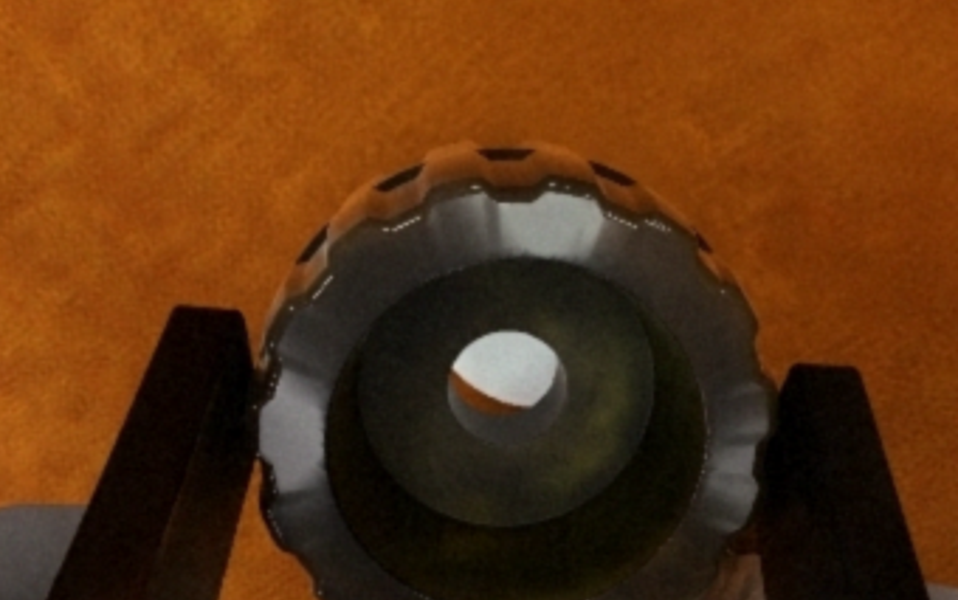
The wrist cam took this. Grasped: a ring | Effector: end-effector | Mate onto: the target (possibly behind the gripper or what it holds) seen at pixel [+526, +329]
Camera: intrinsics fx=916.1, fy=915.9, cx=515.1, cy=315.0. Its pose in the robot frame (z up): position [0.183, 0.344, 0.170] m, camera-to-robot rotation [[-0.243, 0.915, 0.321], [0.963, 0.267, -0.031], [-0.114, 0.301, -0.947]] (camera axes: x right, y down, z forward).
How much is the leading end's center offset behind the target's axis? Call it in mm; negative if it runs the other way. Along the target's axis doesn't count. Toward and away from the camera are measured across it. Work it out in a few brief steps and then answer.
Leading end at (502, 361), target at (526, 329)
Gap along the axis ≈ 7.9 mm
Pushed straight on, it lands at (509, 342)
Its miss has a component of 18.1 px away from the viewer
Scale that way ≈ 6.35 px/mm
Offset = 18.1 / 6.35 = 2.9 mm
Final answer: 2.9
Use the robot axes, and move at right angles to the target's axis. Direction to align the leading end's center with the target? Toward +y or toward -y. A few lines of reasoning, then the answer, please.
Move to the right ≈ 1.8 mm, along [0.07, 1.00, 0.00]
Move away from the viewer ≈ -2.9 mm, along [1.00, -0.07, 0.00]
y: 1.8 × 1.0 + -2.9 × -0.07 = 2.0 mm
Final answer: +y
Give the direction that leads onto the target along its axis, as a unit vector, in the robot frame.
[0.00, 0.00, -1.00]
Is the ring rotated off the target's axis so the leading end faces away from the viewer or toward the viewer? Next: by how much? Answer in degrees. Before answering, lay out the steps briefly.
Leading end at (502, 361)
30 mm back along its center line: (517, 440)
If it were straight, that would be at (467, 456)
The difference has a component of 29.0 px toward the viewer
At about 8.25 px/mm, that's 29.0 / 8.25 = 3.5 mm
Its back end leans asin(3.5 / 30) = 7° that way, so its leading end points away from the viewer
Final answer: 7 degrees away
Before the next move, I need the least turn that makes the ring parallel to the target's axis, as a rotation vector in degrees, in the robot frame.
[9, 6, 0]
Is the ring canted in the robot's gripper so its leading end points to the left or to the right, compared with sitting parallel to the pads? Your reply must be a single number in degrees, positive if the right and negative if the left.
-3
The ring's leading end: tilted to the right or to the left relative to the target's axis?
left
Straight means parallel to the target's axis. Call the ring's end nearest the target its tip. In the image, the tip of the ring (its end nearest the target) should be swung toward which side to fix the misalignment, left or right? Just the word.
right
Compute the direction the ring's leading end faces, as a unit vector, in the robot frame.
[0.11, -0.16, -0.98]
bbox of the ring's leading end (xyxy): [280, 140, 718, 558]
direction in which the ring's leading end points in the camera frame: [-0.07, -0.24, 0.97]
